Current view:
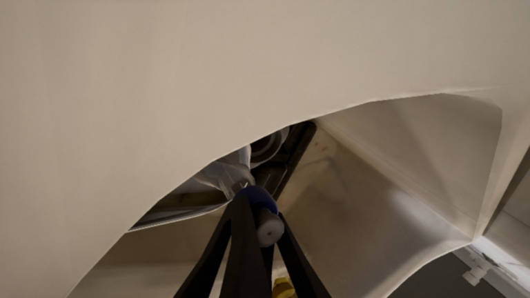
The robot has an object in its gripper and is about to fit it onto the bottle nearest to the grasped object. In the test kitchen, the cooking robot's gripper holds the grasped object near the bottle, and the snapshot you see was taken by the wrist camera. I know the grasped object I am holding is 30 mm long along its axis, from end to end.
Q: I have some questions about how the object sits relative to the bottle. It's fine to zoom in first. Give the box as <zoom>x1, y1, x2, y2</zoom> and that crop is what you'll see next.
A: <zoom>210, 160, 310, 260</zoom>
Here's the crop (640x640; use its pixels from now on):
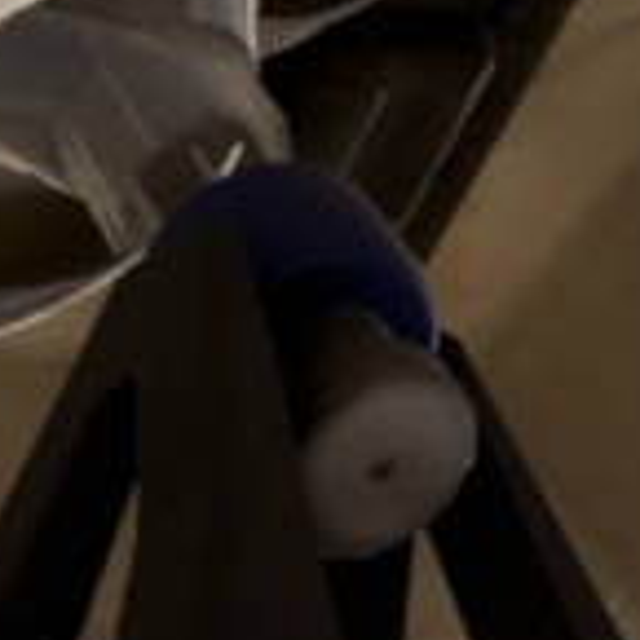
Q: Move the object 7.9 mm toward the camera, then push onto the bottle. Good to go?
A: No. Swing the object's tail end 20.2° away from the camera, pivoting on its leading end. Then make that move, and push it straight on.
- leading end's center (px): (263, 282)
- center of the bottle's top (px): (202, 188)
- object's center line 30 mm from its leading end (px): (381, 469)
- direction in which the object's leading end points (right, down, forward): [-0.37, -0.31, 0.87]
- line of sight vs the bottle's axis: 52.9°
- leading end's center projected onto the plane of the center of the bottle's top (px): (227, 227)
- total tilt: 20.2°
